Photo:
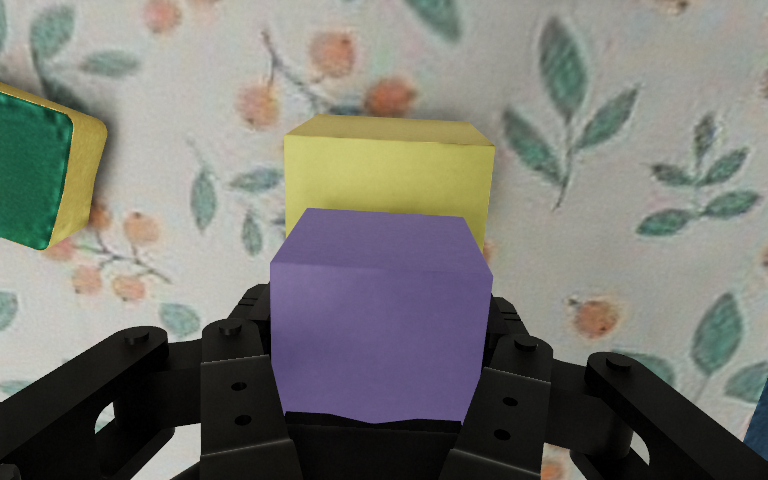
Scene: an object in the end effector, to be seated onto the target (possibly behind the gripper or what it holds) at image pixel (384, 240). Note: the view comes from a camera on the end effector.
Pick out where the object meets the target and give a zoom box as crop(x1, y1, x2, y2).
crop(150, 0, 600, 450)
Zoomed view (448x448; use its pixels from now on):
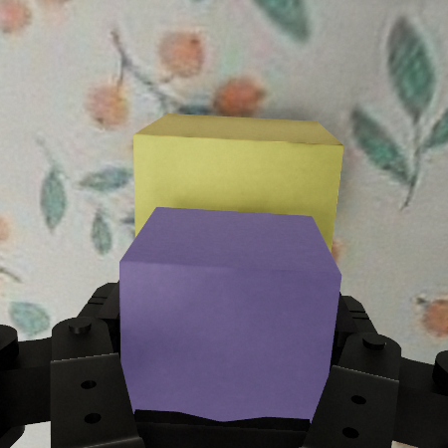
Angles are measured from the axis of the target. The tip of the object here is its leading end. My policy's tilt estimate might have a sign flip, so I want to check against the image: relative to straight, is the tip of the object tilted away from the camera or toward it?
The tip is tilted away from the camera.
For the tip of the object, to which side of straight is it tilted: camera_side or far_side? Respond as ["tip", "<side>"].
["tip", "far_side"]
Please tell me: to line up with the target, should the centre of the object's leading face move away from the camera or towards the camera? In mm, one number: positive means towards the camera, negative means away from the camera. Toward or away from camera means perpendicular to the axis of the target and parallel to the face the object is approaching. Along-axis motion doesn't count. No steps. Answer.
11
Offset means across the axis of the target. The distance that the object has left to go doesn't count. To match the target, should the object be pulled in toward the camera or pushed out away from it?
Pulled in
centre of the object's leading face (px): (229, 283)
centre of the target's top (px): (233, 239)
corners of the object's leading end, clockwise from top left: (155, 206), (312, 215), (297, 354), (154, 345)
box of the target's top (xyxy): [132, 133, 345, 332]
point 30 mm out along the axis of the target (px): (229, 272)
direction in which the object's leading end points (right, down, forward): [0.02, -0.31, 0.95]
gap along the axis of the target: 14 mm
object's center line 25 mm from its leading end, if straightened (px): (226, 320)
